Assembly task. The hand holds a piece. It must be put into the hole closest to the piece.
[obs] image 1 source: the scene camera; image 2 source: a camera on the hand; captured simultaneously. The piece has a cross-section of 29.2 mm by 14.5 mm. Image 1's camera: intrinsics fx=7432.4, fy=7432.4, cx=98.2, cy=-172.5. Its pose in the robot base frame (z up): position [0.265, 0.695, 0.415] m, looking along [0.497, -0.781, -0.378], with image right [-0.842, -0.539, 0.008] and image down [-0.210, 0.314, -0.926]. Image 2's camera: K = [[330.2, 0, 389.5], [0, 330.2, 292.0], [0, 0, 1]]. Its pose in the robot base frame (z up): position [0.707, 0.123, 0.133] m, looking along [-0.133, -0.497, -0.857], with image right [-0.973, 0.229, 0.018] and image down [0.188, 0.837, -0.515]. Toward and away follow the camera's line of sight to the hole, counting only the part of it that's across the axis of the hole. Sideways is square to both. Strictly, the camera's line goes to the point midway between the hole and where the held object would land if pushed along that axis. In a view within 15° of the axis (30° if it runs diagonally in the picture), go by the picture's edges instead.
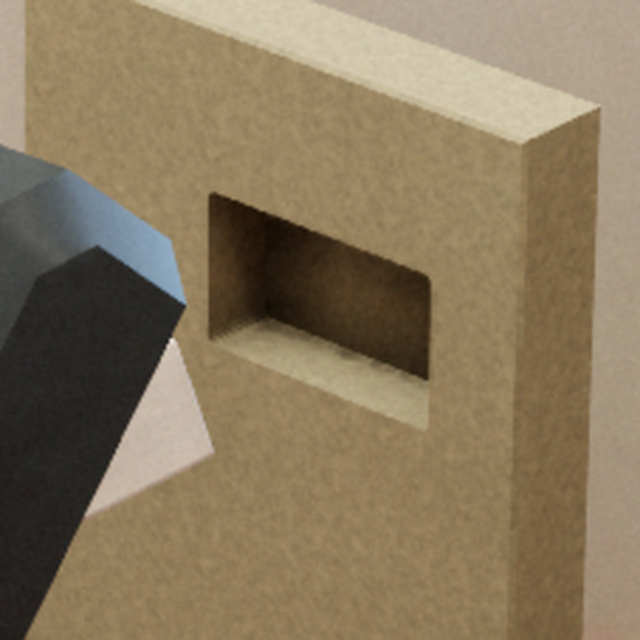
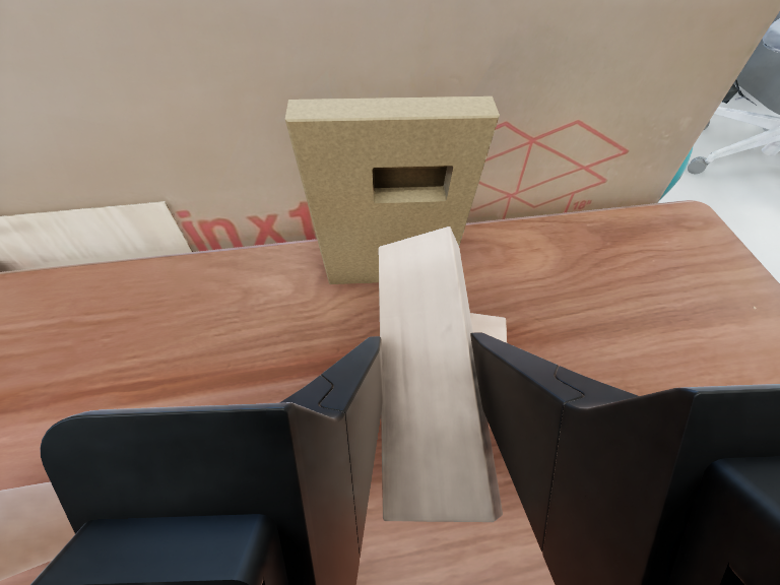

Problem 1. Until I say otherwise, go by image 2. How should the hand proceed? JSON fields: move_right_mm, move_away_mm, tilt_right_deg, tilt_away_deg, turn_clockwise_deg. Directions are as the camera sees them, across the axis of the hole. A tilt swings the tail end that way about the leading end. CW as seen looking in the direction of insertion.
{"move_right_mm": 0.2, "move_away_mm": 0.1, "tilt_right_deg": 2, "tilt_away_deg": -1, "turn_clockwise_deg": 24}
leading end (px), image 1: (115, 405)
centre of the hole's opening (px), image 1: (317, 310)
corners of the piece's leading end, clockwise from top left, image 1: (15, 357), (179, 335), (218, 454), (53, 473)
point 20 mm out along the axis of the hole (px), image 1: (204, 364)
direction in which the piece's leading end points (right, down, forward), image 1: [0.70, -0.29, 0.65]
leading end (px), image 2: (418, 246)
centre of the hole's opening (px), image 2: (411, 185)
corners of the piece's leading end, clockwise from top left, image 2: (377, 246), (450, 225), (459, 246), (392, 264)
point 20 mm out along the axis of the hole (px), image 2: (415, 218)
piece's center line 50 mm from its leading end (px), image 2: (430, 370)
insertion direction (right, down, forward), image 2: [-0.06, -0.86, 0.51]
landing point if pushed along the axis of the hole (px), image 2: (411, 185)
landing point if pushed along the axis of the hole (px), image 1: (316, 309)
